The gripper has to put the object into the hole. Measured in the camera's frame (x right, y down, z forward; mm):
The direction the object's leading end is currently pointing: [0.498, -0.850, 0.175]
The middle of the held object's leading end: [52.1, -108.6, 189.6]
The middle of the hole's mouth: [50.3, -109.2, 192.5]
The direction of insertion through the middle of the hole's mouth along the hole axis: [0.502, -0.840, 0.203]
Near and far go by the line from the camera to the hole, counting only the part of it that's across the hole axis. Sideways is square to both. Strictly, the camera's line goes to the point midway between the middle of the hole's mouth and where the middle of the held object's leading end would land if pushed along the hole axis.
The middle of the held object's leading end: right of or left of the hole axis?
right
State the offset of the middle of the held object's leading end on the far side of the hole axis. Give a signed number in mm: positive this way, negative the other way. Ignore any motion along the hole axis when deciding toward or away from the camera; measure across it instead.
-3.0
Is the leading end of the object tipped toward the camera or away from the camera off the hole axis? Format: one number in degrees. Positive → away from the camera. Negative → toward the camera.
-2
